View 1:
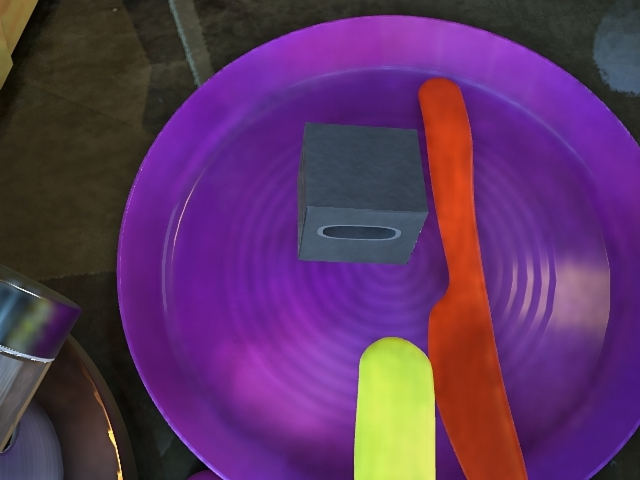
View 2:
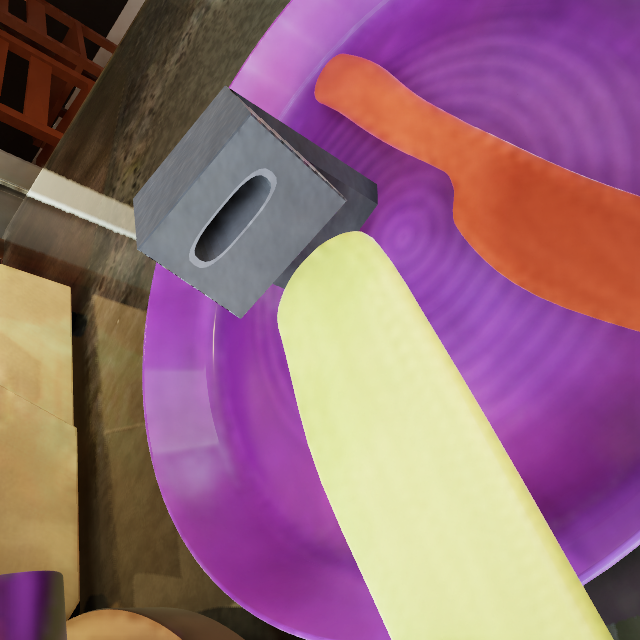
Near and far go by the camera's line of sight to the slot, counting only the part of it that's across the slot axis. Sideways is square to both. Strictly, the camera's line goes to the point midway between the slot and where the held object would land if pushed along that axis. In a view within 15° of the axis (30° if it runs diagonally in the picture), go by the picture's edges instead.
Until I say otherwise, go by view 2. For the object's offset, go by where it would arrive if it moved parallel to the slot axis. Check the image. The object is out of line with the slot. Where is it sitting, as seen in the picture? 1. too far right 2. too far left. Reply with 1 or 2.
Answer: 1

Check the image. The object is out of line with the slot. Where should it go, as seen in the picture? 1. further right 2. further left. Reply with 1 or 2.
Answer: 2

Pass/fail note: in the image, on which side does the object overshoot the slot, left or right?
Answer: Right

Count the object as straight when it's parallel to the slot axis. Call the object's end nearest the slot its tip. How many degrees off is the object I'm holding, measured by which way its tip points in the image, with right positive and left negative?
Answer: 3°
